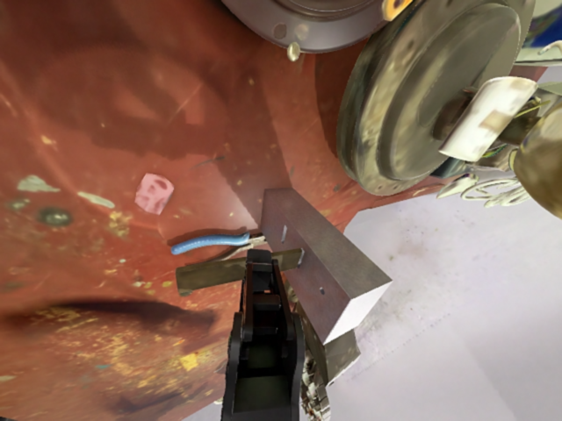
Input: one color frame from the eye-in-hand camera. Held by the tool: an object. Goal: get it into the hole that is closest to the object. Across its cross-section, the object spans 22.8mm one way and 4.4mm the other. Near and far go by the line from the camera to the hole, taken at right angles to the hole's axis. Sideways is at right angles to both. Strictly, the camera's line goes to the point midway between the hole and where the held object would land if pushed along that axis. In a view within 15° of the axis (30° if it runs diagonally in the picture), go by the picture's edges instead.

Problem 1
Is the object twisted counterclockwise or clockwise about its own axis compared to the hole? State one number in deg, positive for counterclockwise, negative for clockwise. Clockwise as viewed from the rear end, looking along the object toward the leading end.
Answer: 0

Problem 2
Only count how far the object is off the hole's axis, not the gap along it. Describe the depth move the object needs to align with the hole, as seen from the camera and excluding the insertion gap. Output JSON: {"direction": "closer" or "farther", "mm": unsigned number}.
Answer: {"direction": "farther", "mm": 3}

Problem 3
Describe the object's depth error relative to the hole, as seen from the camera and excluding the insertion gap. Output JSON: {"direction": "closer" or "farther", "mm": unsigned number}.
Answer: {"direction": "closer", "mm": 3}

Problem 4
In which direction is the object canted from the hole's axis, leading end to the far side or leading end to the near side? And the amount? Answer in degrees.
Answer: far side, 2°

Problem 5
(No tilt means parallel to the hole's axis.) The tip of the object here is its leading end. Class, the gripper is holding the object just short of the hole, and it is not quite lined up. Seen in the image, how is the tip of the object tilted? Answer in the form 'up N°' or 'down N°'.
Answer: down 4°

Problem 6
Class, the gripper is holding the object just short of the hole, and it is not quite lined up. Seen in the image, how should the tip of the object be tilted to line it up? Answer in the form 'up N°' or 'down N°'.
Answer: up 4°

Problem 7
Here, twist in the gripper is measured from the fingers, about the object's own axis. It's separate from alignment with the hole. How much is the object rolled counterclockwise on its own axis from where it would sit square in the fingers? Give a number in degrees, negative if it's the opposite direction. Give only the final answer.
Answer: -1
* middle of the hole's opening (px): (300, 258)
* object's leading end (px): (298, 258)
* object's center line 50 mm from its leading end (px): (244, 268)
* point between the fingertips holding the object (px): (255, 264)
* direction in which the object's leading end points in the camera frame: [0.90, -0.04, 0.44]
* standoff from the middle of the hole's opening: 3 mm
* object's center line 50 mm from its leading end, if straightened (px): (244, 272)
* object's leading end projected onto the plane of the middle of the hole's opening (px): (301, 257)
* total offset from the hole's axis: 4 mm
